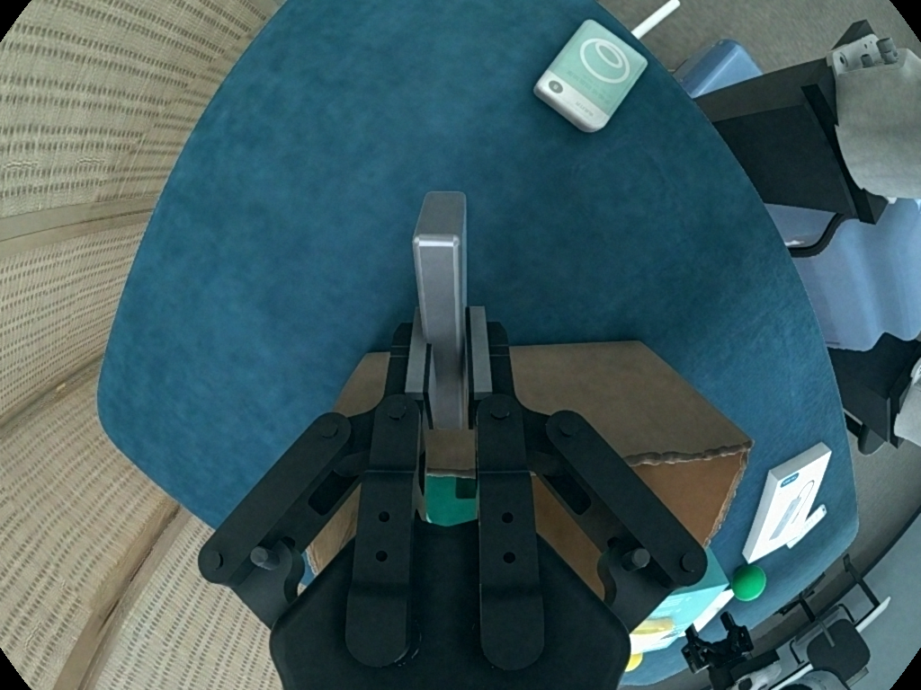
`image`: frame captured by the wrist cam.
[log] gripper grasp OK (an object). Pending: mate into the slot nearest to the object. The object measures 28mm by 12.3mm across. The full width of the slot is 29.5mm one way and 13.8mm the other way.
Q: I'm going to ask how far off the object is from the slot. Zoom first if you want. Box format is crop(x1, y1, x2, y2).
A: crop(260, 90, 670, 500)
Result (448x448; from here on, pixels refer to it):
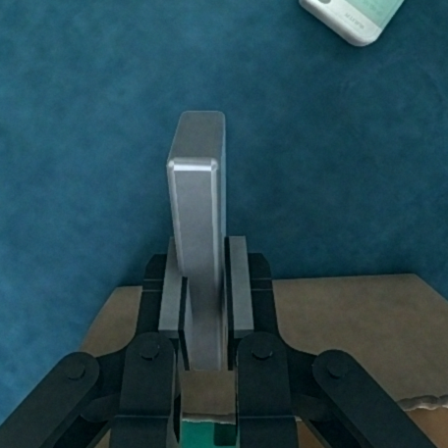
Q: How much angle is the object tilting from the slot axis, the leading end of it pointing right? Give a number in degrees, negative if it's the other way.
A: -1
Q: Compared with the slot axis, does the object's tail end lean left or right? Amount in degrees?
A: 1° right
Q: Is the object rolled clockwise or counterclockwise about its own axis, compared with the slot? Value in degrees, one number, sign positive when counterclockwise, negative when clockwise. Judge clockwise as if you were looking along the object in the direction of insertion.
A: -3
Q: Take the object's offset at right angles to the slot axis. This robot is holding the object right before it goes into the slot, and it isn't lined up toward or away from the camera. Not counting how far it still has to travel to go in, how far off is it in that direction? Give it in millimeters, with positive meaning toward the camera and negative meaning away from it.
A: -2.0 mm
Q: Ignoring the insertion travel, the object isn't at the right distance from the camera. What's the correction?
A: Bring it closer to the camera.
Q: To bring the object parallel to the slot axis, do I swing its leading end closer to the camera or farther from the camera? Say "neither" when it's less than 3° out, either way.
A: neither
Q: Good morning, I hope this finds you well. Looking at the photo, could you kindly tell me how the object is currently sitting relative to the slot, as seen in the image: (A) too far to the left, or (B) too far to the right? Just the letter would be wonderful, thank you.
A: A
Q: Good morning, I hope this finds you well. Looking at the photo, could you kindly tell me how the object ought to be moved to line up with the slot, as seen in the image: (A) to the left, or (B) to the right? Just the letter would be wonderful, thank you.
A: B
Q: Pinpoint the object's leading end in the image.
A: [209, 342]
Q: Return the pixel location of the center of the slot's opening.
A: [225, 422]
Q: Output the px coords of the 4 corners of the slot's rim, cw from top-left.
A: [213, 400], [236, 399], [237, 445], [213, 446]
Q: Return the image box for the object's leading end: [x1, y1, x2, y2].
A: [191, 314, 225, 372]
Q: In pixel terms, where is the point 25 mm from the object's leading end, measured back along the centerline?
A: [207, 305]
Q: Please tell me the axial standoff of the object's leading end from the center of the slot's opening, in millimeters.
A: 86.4
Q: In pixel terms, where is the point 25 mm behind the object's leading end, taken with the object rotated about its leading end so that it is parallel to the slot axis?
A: [206, 305]
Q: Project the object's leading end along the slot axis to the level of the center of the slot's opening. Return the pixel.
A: [215, 419]
